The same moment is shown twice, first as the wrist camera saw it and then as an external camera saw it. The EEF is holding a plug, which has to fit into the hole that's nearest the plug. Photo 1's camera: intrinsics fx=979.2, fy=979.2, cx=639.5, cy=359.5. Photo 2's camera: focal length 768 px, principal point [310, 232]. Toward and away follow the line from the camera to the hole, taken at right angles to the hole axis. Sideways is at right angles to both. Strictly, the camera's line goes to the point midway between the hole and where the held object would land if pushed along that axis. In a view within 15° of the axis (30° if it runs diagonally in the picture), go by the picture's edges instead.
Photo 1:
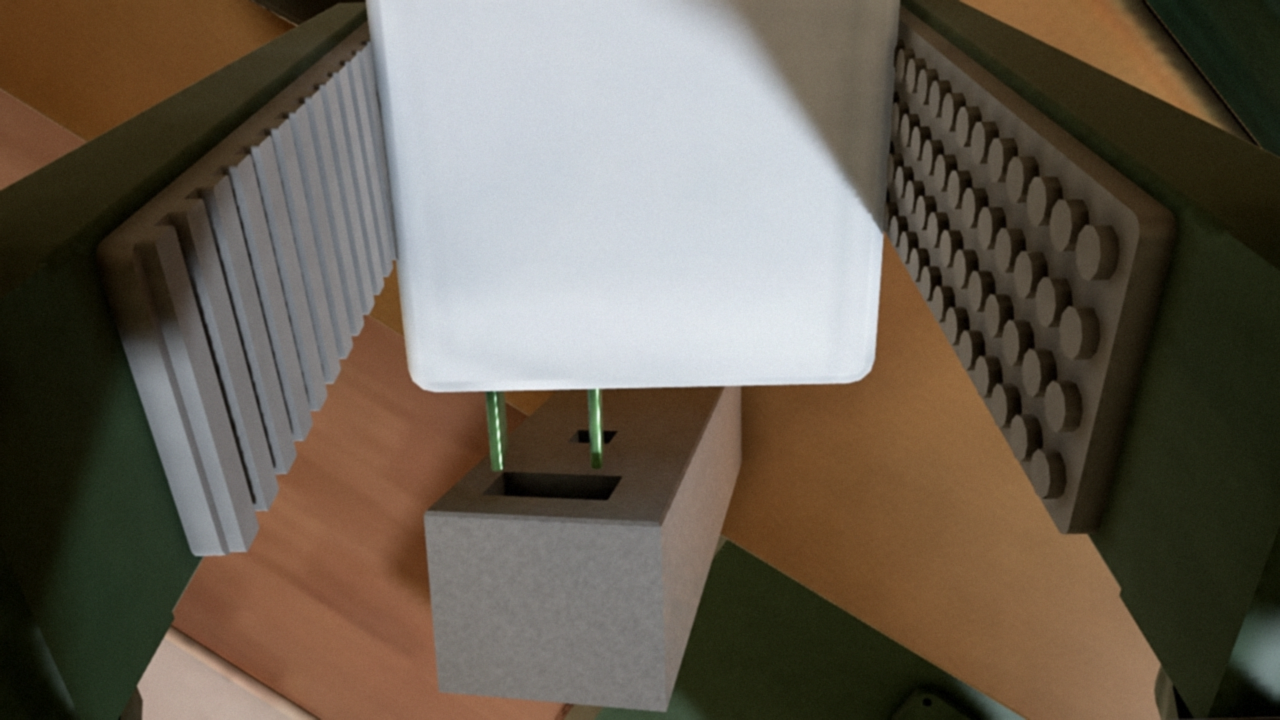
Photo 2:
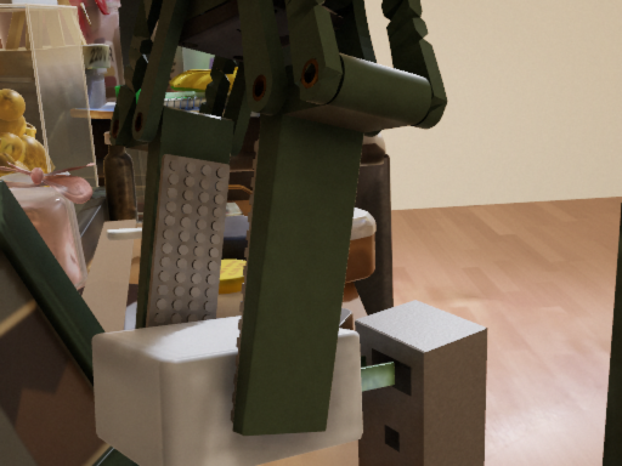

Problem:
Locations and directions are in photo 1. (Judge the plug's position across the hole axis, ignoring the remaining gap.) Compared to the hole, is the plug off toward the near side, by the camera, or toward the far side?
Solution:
Toward the near side, 2 mm.
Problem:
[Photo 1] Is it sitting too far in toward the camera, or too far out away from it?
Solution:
Too far in toward the camera
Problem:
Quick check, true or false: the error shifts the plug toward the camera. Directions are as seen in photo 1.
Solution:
True
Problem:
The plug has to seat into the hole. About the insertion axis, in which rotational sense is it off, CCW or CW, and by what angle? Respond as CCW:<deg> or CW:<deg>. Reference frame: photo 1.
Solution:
CCW:12
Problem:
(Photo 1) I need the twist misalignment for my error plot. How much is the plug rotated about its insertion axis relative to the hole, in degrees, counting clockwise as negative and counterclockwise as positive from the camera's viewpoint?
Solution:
12°
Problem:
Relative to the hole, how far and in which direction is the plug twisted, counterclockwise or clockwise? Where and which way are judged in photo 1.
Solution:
It's twisted 12° counterclockwise.
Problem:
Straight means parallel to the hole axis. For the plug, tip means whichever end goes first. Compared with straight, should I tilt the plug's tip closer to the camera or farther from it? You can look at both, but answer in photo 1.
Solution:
Closer to the camera.
